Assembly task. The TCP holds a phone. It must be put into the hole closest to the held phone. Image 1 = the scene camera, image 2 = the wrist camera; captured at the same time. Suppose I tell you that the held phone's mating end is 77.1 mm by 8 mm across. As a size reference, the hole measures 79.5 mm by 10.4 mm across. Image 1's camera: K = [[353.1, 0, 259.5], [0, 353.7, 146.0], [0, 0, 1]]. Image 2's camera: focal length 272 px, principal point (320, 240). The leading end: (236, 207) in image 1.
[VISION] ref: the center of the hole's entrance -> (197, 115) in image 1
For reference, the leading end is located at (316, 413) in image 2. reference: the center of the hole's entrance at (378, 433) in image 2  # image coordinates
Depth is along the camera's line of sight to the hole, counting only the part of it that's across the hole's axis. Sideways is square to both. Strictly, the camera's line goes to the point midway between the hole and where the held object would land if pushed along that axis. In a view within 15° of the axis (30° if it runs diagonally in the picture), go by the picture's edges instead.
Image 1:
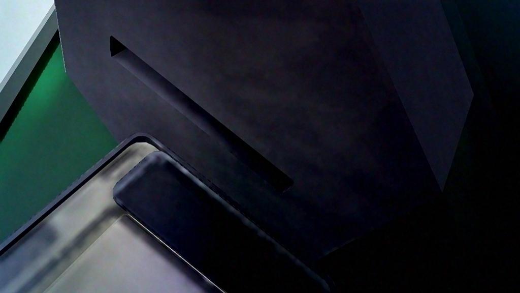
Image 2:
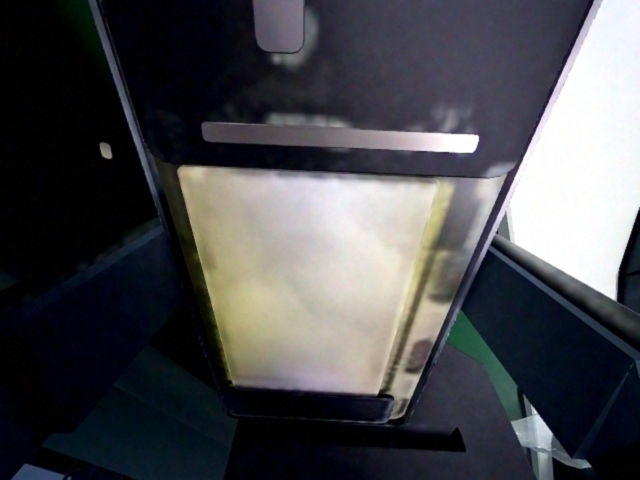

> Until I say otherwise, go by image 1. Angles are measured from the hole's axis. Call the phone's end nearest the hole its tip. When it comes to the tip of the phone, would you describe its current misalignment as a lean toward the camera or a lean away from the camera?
Toward

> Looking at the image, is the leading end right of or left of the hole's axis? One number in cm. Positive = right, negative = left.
2.98

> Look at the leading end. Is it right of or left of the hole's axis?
right
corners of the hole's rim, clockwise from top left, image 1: (110, 34), (295, 182), (283, 194), (110, 55)
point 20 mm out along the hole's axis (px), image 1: (156, 151)
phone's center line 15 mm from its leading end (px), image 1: (206, 246)
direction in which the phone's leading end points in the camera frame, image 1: [0.54, -0.63, 0.56]
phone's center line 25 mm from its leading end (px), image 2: (317, 382)
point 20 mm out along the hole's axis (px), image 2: (386, 416)
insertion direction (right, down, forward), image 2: [-0.04, 0.80, 0.60]
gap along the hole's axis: 1.73 cm
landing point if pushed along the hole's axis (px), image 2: (314, 428)
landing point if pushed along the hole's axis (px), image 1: (265, 171)

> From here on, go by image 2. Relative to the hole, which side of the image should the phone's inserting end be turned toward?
Left
